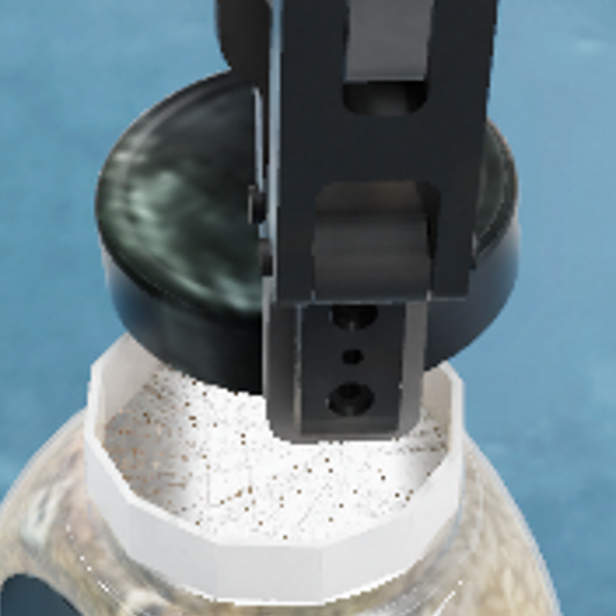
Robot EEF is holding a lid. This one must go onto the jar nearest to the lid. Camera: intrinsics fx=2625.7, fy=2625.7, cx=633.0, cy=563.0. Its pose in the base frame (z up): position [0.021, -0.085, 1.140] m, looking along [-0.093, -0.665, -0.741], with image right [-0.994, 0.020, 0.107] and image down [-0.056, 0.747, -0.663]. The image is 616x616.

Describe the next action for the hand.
Swing the lid's top 5° to the right, pivoting on its leading end. Shift the lid 5.4 mm to the left and 26.7 mm toward the viewer. Then push it straight on.
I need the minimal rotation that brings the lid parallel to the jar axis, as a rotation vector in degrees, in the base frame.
[-1, -5, 0]
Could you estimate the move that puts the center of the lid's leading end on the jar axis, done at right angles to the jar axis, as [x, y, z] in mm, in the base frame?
[4.0, 27.0, 0.0]
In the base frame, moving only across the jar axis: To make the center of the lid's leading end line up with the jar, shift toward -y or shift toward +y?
+y
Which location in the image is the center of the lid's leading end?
(314, 257)
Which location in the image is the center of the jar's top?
(275, 407)
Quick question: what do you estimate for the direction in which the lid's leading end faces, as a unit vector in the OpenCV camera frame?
[-0.01, 0.68, 0.74]
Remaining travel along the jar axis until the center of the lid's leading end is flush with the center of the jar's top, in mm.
5.8 mm
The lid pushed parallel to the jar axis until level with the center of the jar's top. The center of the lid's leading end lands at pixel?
(314, 285)
